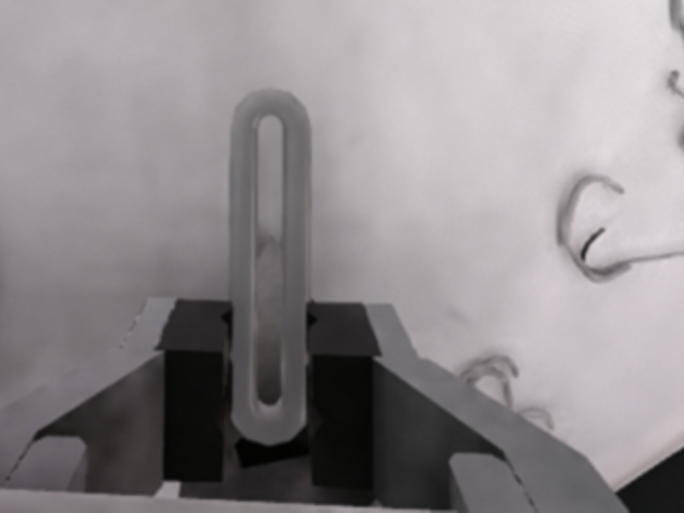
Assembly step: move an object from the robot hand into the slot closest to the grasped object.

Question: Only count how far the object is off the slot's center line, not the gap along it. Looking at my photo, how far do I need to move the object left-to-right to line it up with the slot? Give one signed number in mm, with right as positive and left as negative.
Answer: +0.9 mm

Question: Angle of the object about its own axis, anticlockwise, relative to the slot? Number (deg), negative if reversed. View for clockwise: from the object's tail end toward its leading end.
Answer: +1

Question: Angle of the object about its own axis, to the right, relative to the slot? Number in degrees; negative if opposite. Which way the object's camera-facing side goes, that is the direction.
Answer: +1

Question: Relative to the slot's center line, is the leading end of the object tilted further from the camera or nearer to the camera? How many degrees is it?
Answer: 9 deg nearer

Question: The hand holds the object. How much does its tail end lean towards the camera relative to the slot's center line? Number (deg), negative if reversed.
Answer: -9

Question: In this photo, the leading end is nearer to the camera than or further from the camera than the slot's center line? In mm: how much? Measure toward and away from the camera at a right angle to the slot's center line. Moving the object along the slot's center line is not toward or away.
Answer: 1.3 mm nearer

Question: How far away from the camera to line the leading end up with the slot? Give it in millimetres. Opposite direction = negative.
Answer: +1.3
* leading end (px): (268, 440)
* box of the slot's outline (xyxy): [232, 421, 321, 471]
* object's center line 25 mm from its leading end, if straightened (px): (226, 318)
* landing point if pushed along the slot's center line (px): (273, 455)
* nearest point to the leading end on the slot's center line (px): (271, 431)
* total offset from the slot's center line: 1.6 mm
